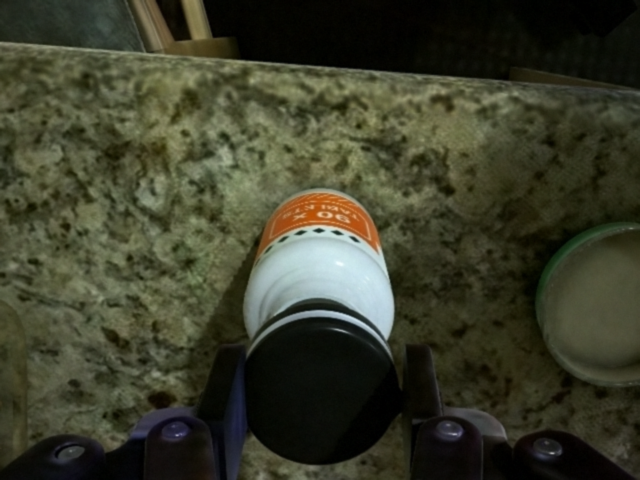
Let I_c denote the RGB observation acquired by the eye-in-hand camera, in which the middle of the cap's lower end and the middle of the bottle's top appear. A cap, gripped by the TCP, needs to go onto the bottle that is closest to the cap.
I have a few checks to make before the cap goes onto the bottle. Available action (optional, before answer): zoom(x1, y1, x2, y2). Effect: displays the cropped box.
zoom(180, 240, 410, 470)
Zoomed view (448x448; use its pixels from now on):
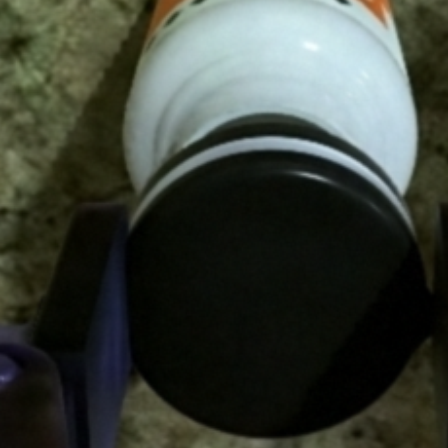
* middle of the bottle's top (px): (268, 201)
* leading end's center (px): (270, 257)
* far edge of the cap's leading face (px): (267, 386)
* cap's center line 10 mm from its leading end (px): (270, 293)
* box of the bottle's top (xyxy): [166, 105, 371, 293]
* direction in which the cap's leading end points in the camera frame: [-0.01, -0.28, 0.96]
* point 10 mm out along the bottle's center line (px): (268, 230)
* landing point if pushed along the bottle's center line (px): (271, 187)
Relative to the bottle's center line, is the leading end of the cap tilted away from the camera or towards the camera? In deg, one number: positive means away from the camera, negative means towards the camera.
0
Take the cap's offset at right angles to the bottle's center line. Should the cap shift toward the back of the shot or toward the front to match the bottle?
Toward the back
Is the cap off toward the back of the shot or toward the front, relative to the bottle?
Toward the front
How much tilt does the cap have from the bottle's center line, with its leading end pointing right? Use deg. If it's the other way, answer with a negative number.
-1
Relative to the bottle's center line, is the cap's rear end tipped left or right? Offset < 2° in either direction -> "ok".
ok
